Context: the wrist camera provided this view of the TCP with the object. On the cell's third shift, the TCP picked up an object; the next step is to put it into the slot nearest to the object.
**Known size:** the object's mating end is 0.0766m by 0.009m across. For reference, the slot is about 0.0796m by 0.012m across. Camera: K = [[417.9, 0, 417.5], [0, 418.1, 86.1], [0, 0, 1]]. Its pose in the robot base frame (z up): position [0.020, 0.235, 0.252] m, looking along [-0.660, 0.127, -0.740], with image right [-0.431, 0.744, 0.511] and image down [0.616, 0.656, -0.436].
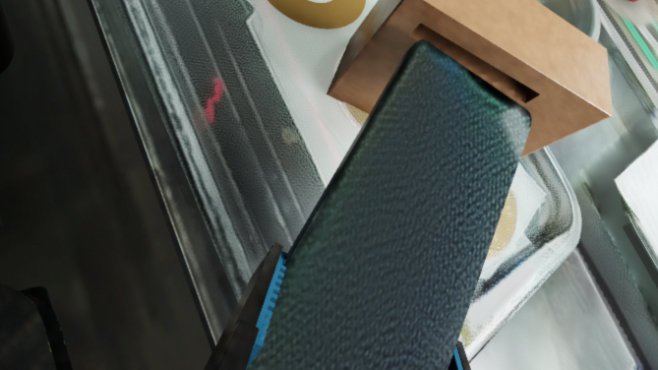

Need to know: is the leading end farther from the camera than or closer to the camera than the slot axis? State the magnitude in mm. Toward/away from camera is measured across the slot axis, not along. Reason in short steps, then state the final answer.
Leading end at [475, 78], slot at [476, 66]
Gap along the axis ≈ 8.9 mm
Pushed straight in, it lands at [477, 65]
Its miss has a component of 0.4 px closer to the camera
Scale that way ≈ 1.23 px/mm
Offset = 0.4 / 1.23 = 0.3 mm
Answer: 0.3 mm closer
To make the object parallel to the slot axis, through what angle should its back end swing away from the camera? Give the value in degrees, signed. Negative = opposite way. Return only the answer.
-8
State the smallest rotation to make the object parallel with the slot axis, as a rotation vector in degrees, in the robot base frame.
[4, -13, 7]
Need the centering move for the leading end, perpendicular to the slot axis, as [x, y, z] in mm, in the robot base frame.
[0.0, -0.1, -0.5]
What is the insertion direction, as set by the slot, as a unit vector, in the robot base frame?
[-0.96, -0.28, 0.00]
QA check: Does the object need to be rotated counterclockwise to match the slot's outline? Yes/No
No
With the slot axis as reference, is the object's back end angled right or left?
left
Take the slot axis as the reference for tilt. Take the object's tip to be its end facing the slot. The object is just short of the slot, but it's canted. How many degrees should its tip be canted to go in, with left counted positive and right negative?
+13°
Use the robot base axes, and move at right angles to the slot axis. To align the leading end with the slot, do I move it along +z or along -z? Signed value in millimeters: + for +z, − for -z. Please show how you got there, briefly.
Move right ≈ -0.4 mm, along [-0.24, 0.82, 0.53]
Move farther from the camera ≈ 0.3 mm, along [-0.15, 0.51, -0.85]
z: -0.4 × 0.53 + 0.3 × -0.85 = -0.5 mm
Answer: -0.5
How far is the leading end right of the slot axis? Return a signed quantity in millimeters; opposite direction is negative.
0.4
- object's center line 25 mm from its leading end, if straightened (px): [469, 117]
